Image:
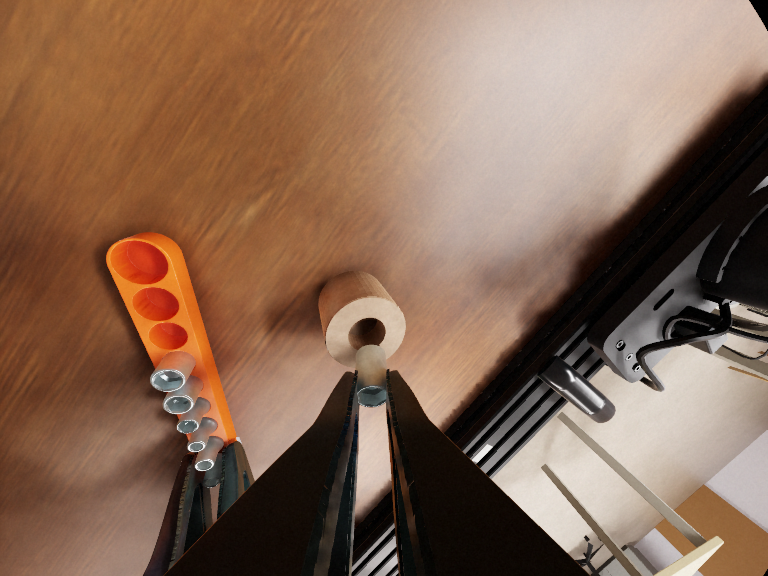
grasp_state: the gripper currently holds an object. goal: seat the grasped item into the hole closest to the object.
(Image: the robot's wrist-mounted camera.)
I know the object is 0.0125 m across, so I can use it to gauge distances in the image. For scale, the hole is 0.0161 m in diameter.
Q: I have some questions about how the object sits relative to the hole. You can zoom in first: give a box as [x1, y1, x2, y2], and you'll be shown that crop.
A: [320, 290, 440, 410]
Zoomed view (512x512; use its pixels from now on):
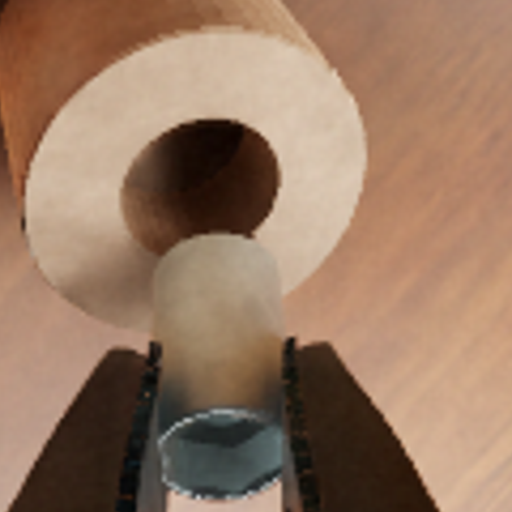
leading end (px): (216, 276)
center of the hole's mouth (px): (201, 191)
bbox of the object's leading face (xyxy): [152, 229, 279, 321]
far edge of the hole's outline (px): (227, 251)
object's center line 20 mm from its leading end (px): (223, 453)
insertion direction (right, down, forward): [-0.30, -0.39, 0.87]
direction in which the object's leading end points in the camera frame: [-0.07, -0.51, 0.86]
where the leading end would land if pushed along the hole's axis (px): (208, 256)
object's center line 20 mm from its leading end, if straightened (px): (278, 423)
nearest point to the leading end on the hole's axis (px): (210, 209)
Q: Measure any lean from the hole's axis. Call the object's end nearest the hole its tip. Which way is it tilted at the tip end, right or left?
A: right
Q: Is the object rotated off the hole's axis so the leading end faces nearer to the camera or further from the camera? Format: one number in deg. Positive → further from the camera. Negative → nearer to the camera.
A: -2.9
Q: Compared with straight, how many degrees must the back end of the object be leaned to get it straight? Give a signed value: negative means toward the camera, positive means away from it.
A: -2.9°
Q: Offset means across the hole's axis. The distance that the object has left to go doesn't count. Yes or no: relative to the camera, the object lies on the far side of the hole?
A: Yes
